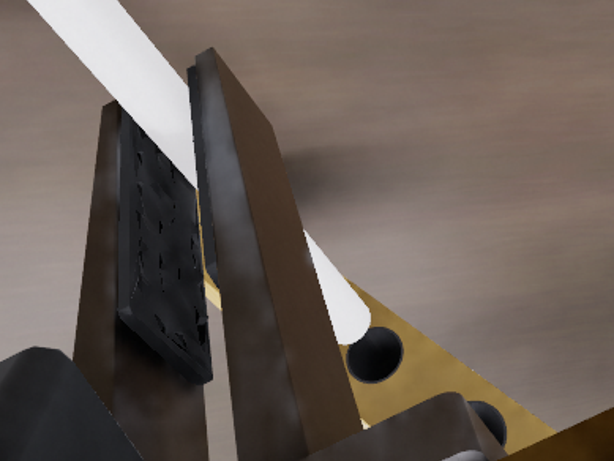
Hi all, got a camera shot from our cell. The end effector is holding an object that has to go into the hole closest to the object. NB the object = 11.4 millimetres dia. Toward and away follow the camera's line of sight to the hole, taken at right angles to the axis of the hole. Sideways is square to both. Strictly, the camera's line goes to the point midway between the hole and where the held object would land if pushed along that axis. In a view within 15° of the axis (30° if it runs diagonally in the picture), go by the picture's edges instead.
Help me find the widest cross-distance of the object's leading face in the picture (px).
48 px
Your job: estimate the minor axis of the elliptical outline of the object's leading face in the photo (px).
36 px
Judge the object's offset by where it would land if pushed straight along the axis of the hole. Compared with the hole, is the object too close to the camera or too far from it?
Too far
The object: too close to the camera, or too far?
Too far
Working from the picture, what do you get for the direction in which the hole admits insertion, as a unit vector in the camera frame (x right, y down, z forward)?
[0.32, 0.66, 0.68]
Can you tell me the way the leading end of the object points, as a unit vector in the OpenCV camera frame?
[0.43, 0.67, 0.60]
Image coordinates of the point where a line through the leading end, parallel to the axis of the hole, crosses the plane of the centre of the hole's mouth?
[358, 335]
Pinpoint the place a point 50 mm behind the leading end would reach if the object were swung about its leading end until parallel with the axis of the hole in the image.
[269, 206]
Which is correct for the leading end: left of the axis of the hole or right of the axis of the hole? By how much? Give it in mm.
left, 0.7 mm
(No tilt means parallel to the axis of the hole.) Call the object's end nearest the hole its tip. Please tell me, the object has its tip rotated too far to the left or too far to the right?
Too far to the right.
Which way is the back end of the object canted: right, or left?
It's canted left.
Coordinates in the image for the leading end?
[350, 324]
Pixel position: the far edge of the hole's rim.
[361, 334]
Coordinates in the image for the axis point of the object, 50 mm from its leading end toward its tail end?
[244, 200]
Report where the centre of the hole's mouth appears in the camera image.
[374, 354]
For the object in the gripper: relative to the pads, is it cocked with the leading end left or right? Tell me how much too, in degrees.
0°
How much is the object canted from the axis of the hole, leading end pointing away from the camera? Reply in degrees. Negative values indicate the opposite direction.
-7
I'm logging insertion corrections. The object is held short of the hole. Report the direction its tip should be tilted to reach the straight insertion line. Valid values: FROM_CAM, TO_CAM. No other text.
FROM_CAM
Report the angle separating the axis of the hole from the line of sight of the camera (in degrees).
31°
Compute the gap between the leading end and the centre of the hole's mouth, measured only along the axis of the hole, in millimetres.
5.9 mm
